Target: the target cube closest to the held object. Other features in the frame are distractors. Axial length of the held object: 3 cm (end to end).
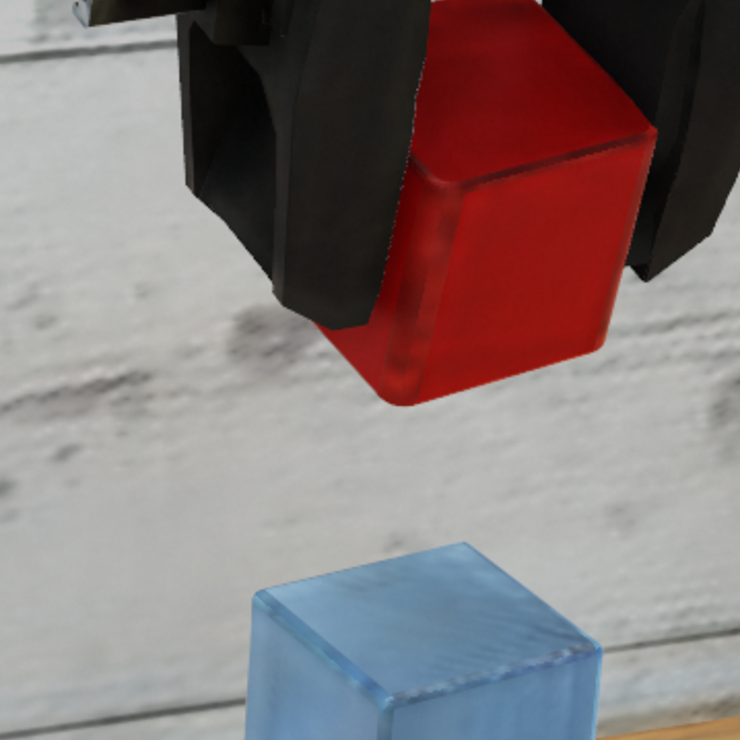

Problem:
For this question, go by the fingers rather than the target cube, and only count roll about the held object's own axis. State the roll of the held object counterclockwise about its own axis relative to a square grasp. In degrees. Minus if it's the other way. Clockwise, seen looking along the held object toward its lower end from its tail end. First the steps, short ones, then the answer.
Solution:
Across its lower end, its midline runs from (316, 334) to (540, 271)
Square in the fingers, that would run from (309, 325) to (547, 279)
So it's rolled about 6° counterclockwise
Final answer: 6
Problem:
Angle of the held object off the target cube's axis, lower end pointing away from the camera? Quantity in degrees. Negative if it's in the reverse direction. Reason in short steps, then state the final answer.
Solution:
If it were straight, the held object would be seen about 65° from end-on
It's seen about 52° from end-on
Its tail end leans 65 - 52 = 13° toward the camera, so its lower end points away from the camera
Final answer: 13
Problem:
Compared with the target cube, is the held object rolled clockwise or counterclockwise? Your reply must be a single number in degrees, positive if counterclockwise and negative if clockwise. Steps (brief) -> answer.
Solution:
Across its lower end, its midline runs from (316, 334) to (540, 271)
Matched to the target cube, that would run from (313, 330) to (544, 275)
So it's rolled about 3° counterclockwise
Final answer: 3
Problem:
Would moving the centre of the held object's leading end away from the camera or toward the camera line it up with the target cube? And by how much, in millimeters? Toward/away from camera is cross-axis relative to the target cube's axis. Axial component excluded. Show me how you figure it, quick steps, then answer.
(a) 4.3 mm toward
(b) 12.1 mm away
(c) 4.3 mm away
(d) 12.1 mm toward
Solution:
Lower end at (430, 302), target cube at (427, 615)
Gap along the axis ≈ 36.1 mm
Pushed straight on, it lands at (409, 596)
Its miss has a component of 18.2 px away from the camera
Scale that way ≈ 4.25 px/mm
Offset = 18.2 / 4.25 = 4.3 mm
Final answer: a
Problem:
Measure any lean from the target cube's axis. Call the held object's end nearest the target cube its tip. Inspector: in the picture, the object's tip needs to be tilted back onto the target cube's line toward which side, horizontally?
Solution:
Right
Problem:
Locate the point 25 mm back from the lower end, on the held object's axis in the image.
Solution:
(472, 118)
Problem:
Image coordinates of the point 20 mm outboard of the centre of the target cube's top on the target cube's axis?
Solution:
(439, 454)
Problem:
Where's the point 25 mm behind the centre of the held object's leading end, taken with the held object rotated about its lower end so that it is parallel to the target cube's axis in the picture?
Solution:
(445, 88)
